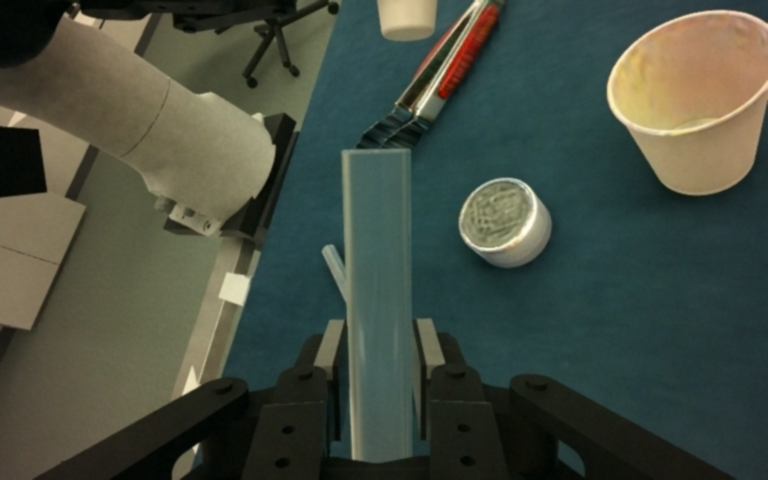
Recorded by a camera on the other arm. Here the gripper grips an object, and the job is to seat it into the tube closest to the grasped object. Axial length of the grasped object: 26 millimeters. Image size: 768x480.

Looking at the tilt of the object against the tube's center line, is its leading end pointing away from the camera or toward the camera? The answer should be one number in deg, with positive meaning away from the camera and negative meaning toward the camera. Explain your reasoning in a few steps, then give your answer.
If it were straight, the object would be seen about 103° from end-on
It's seen about 103° from end-on
Its back end leans 103 - 103 = 0°
=> 0
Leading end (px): [408, 35]
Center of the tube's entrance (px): [376, 149]
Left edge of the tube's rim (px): [345, 149]
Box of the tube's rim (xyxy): [345, 148, 406, 149]
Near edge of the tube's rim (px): [374, 149]
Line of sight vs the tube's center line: 90 deg
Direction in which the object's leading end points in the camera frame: [0.03, 0.98, 0.19]
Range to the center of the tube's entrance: 14.3 cm
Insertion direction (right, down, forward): [0.02, 0.98, 0.19]
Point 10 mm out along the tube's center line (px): [375, 115]
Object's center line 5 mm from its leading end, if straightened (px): [407, 16]
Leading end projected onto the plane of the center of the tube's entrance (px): [408, 148]
